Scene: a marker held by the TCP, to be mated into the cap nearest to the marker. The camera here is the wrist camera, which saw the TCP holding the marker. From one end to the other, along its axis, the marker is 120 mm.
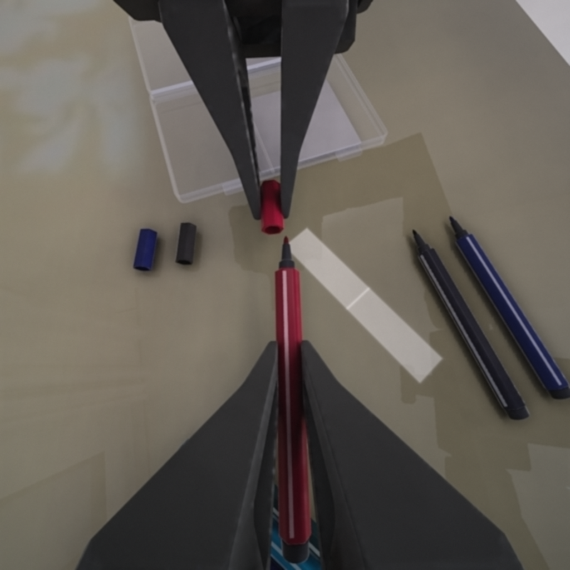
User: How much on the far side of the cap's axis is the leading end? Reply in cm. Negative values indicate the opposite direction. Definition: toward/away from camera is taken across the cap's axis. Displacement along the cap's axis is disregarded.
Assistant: -0.82
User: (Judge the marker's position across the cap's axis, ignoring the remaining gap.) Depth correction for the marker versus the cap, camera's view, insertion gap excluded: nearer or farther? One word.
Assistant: farther
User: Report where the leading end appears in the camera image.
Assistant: [285, 235]
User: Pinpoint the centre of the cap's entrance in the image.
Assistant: [272, 230]
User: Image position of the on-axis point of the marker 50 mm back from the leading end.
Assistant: [289, 345]
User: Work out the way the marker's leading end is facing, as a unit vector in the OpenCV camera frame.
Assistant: [-0.03, -0.96, 0.27]
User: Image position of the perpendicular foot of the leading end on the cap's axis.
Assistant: [273, 243]
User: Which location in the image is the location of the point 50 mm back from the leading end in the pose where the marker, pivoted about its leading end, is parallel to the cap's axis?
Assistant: [292, 345]
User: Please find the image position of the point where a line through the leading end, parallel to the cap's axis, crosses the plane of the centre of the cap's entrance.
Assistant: [285, 221]
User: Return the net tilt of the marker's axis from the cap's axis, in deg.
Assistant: 1°
